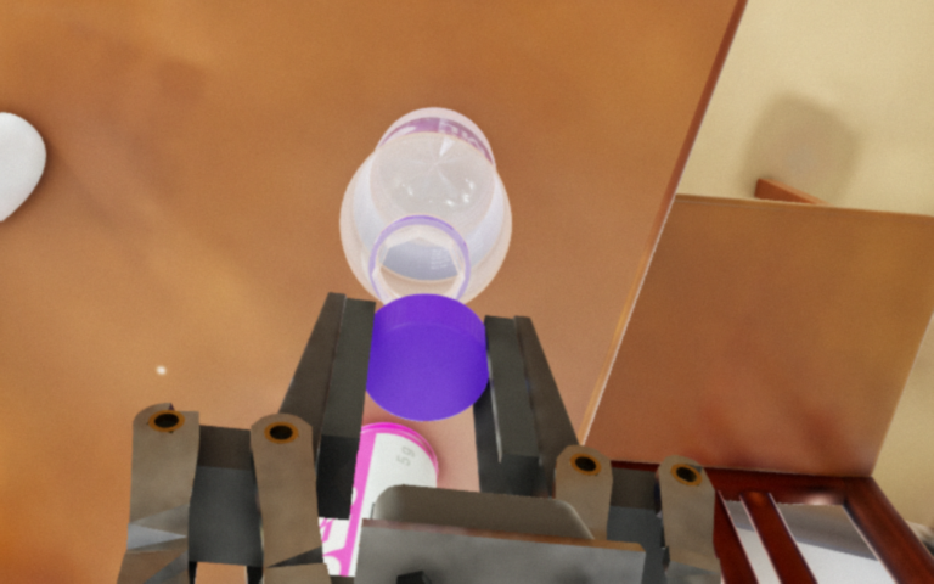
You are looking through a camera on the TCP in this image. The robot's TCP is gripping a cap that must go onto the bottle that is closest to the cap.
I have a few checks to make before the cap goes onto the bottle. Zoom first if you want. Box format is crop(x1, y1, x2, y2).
crop(260, 200, 570, 510)
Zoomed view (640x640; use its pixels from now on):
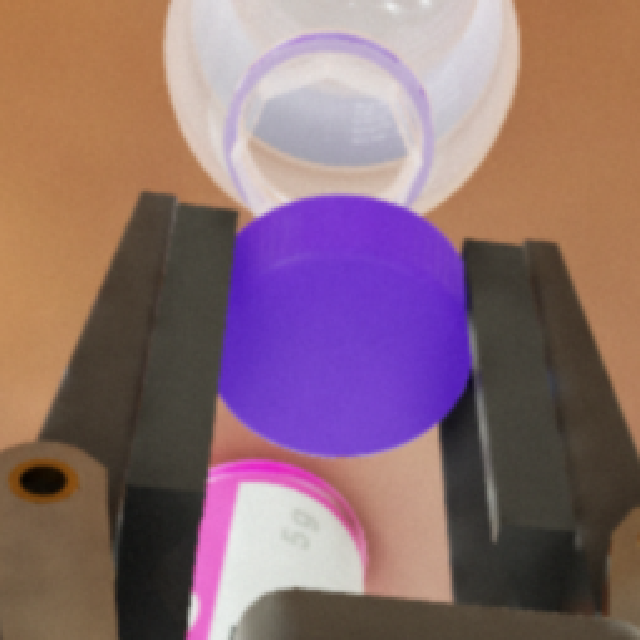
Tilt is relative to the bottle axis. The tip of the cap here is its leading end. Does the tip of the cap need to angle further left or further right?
Further right
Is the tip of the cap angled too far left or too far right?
Too far left
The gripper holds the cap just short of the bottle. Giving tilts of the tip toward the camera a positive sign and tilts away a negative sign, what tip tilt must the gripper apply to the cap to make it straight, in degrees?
-15°
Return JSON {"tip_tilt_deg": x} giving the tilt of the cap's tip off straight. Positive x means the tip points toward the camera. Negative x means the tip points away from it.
{"tip_tilt_deg": 15}
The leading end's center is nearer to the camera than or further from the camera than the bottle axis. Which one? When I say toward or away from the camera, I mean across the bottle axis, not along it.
Further
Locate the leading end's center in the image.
[341, 302]
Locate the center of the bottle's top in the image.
[326, 160]
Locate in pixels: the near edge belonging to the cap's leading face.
[356, 193]
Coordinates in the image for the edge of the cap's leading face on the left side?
[209, 291]
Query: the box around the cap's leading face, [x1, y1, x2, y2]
[209, 193, 471, 402]
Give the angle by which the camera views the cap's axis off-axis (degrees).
37°
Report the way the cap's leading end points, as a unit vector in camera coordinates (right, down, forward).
[-0.03, -0.54, 0.84]
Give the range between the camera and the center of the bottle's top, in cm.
23.1 cm
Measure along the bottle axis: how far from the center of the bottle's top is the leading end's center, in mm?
33.6 mm
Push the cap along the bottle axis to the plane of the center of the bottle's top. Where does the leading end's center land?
[349, 216]
